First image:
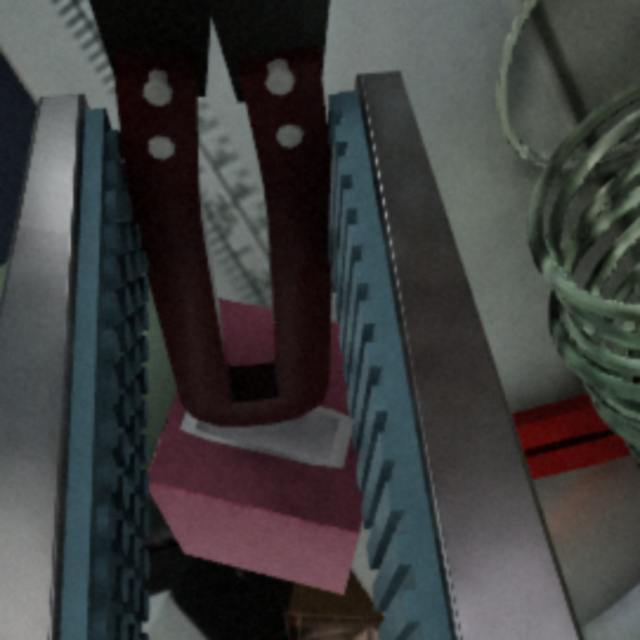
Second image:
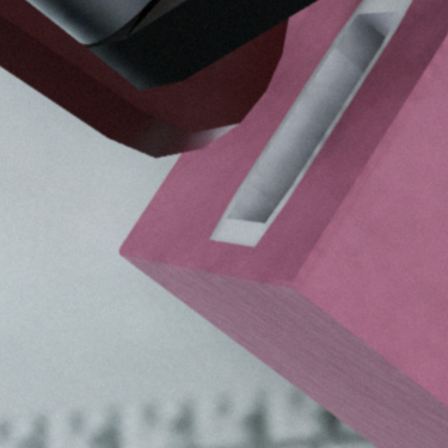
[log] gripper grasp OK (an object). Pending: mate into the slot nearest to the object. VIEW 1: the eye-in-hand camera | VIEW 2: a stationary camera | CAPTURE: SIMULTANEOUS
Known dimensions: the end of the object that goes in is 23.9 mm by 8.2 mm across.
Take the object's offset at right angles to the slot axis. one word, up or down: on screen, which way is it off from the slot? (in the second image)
down
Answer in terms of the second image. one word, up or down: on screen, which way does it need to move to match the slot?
up
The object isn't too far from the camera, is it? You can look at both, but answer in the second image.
No, it isn't.
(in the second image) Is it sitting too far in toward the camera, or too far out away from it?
Too far in toward the camera
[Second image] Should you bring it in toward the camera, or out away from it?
Out away from it
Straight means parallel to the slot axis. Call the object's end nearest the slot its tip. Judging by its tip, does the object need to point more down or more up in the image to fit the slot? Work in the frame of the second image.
down
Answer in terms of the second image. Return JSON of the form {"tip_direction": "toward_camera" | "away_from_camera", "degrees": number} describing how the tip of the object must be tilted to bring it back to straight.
{"tip_direction": "away_from_camera", "degrees": 6}
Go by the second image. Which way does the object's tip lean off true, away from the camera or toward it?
Toward
